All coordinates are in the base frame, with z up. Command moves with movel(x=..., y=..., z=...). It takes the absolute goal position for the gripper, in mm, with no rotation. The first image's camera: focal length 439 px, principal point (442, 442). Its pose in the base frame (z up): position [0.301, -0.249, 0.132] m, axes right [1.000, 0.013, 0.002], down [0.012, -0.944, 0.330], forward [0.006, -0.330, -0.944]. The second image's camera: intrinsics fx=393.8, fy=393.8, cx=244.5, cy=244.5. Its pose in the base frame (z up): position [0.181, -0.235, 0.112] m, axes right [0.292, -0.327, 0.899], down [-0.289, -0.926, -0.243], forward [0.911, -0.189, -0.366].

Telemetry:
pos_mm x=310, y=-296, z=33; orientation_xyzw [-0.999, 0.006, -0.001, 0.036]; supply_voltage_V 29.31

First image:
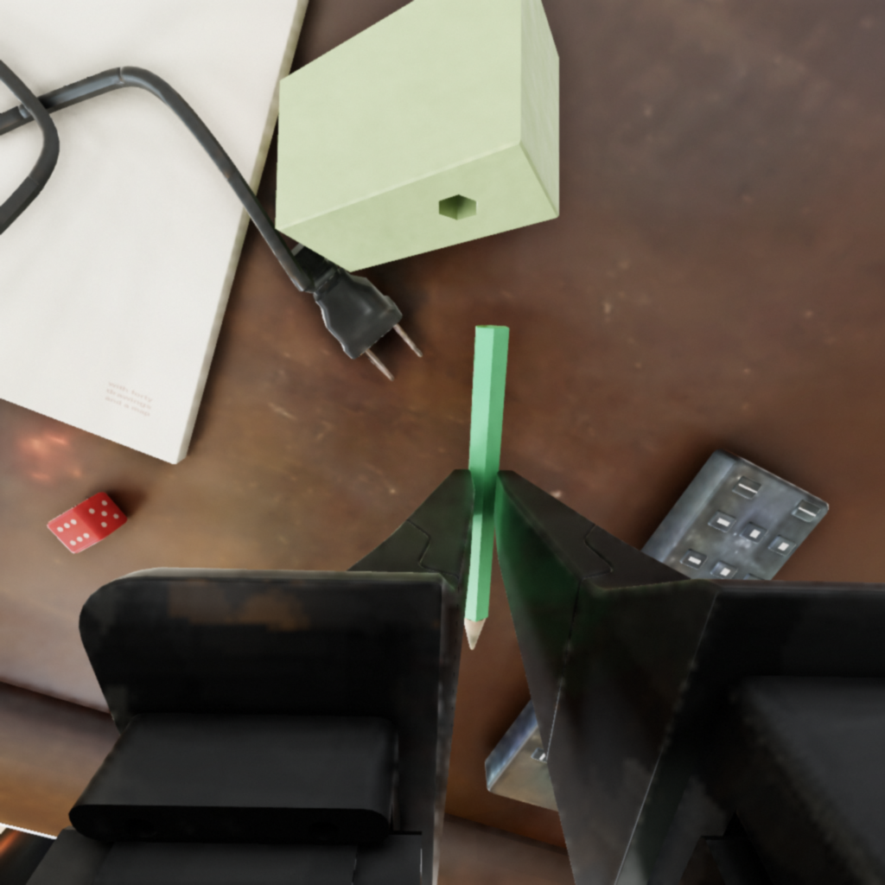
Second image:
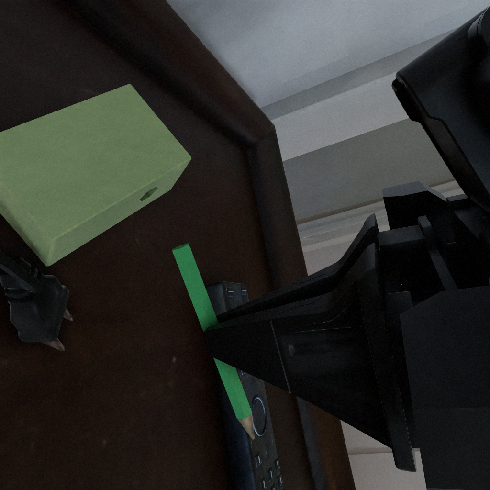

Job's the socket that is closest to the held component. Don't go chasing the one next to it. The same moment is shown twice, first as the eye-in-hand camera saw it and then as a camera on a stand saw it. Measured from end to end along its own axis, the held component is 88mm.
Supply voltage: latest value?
29.31 V
